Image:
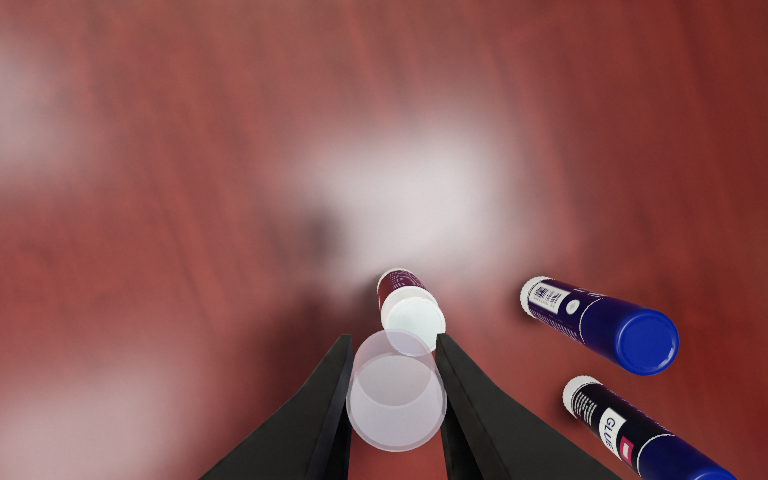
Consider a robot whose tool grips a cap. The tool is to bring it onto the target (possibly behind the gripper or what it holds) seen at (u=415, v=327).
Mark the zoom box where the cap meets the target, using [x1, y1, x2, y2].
[310, 260, 500, 450]
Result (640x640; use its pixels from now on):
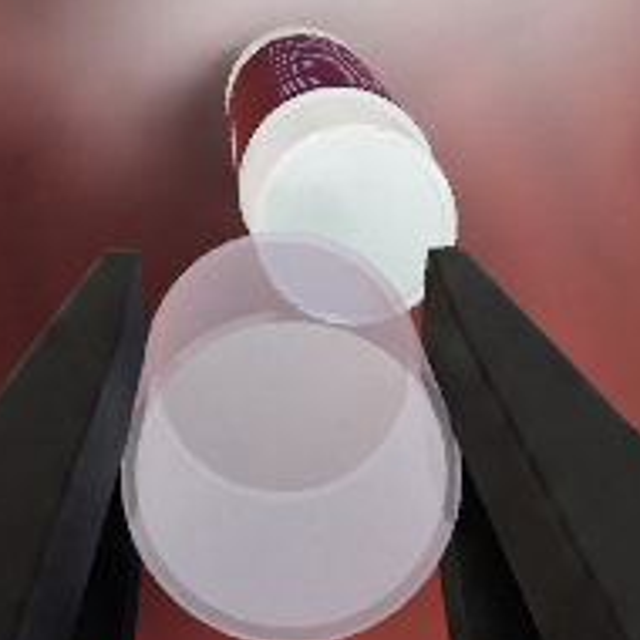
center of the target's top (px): (355, 225)
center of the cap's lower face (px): (282, 367)
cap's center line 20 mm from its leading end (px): (289, 456)
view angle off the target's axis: 16 degrees
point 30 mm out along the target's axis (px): (394, 311)
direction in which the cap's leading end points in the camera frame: [0.00, -0.03, 1.00]
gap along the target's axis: 26.0 mm
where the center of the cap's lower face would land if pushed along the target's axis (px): (268, 283)
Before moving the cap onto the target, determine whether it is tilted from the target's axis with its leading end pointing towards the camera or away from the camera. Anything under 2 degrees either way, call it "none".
none
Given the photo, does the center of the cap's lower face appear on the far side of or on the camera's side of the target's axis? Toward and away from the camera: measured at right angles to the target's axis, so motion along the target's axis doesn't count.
far side
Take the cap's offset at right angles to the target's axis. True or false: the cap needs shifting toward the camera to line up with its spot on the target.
True
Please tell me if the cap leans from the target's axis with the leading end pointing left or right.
right
